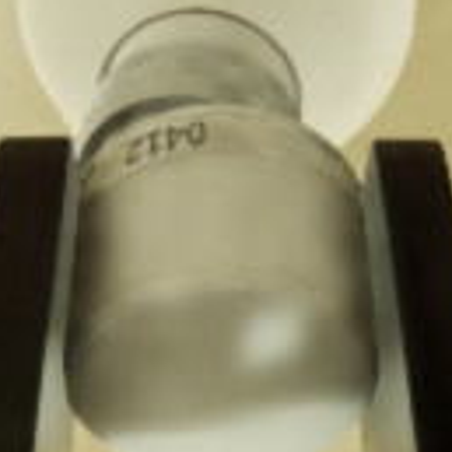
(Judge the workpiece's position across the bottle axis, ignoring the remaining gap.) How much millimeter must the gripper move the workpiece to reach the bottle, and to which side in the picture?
4.2 mm to the left
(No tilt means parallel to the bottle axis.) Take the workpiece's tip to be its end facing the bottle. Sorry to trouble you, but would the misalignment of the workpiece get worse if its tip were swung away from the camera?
No
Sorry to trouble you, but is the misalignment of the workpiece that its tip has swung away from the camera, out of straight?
No
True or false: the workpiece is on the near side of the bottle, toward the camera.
False
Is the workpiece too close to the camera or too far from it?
Too far
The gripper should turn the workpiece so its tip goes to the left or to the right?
So the tip goes to the right.
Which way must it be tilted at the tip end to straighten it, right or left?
right
